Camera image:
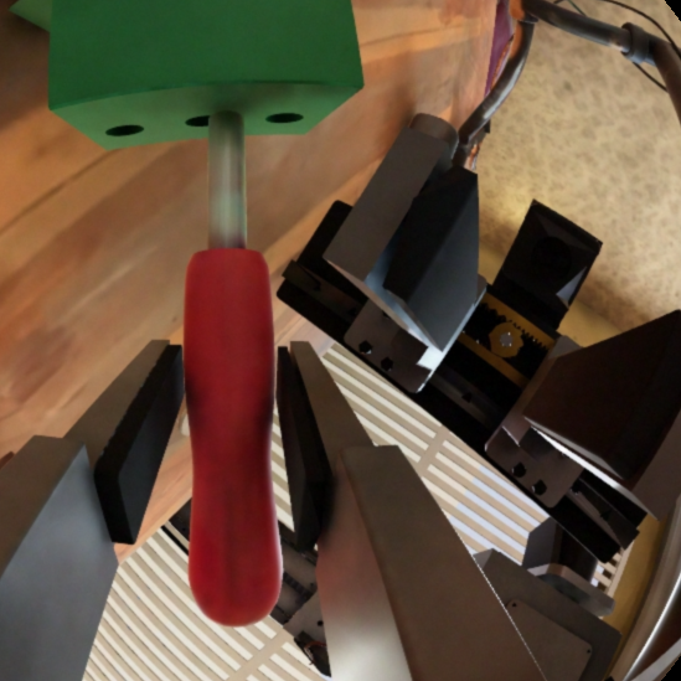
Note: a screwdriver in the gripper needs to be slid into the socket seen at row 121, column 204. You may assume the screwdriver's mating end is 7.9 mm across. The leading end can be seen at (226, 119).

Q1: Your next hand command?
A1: Swing the screwdriver's back end 4 degrees to the right and 16 degrees away from the viewer, pivoting on its leading end. Shift the screwdriver 4.9 mm to the left and 7.1 mm away from the viewer. Then push it straight in.

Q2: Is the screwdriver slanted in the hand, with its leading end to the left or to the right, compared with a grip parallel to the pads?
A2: left

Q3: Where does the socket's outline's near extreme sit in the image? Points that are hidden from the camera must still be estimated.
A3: (203, 115)

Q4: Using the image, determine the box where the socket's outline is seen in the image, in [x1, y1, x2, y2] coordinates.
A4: [185, 115, 224, 126]

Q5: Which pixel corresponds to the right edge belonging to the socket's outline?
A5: (224, 119)

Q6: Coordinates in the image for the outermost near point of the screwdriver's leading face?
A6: (226, 109)

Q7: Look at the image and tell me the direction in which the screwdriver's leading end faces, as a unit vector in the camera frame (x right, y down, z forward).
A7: [-0.02, -1.00, -0.03]

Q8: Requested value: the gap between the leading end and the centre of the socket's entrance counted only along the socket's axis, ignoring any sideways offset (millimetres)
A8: 1.9 mm

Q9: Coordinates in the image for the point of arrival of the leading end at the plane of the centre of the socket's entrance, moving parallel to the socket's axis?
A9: (225, 111)

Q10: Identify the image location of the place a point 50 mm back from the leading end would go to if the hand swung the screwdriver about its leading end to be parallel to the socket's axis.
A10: (243, 339)

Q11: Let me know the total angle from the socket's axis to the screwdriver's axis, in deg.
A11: 17 degrees
